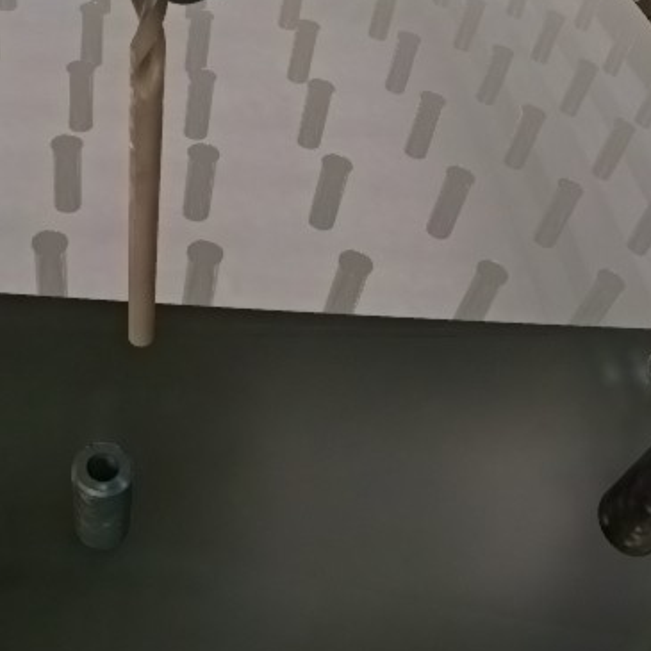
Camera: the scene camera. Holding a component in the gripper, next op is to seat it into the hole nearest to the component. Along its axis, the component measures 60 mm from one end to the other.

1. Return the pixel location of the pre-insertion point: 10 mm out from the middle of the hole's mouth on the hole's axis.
(103,416)
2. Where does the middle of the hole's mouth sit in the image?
(102,467)
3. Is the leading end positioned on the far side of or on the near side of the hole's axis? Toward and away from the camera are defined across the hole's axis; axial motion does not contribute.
Far side
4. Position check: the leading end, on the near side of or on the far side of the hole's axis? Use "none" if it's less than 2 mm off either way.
Far side
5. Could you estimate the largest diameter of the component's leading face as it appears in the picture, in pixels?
25 px
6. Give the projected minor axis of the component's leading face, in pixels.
20 px
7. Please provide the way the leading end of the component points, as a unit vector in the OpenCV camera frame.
[-0.04, 0.65, 0.76]
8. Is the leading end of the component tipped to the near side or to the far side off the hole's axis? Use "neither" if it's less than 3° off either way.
neither
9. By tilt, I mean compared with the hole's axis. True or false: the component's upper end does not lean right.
true
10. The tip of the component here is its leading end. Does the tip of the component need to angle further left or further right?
Further left
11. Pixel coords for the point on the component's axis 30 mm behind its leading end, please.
(146,66)
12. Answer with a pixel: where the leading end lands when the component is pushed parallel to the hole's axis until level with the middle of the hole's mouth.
(134,426)
